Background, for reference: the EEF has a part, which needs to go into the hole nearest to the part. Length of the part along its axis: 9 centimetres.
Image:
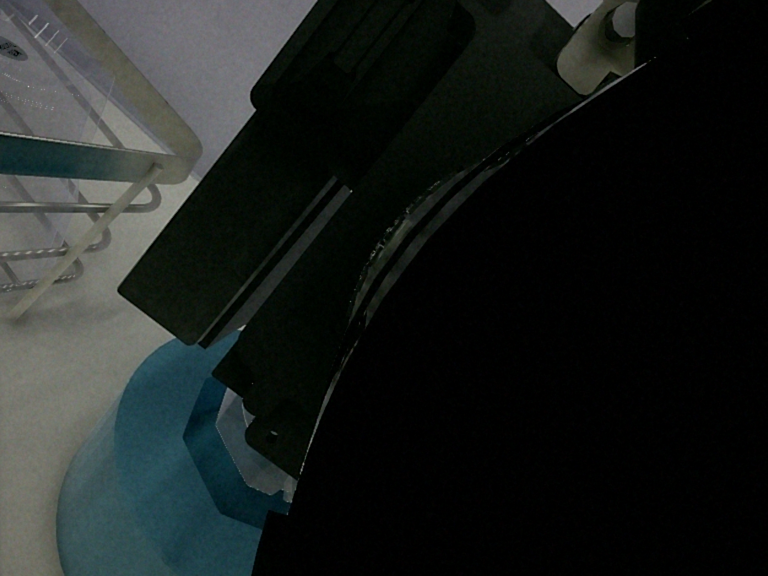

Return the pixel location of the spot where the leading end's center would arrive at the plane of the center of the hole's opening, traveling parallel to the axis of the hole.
[280, 437]

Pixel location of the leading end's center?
[288, 430]

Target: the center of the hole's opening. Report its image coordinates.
[274, 442]

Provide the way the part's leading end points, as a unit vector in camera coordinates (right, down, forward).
[-0.64, 0.66, 0.39]

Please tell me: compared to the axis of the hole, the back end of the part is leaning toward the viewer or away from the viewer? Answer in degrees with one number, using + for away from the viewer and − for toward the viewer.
-1

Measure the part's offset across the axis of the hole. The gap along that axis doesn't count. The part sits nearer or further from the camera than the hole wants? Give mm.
Further, 4.1 mm.

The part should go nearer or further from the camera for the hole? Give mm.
Nearer, 4.1 mm.

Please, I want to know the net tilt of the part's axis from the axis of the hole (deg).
1°
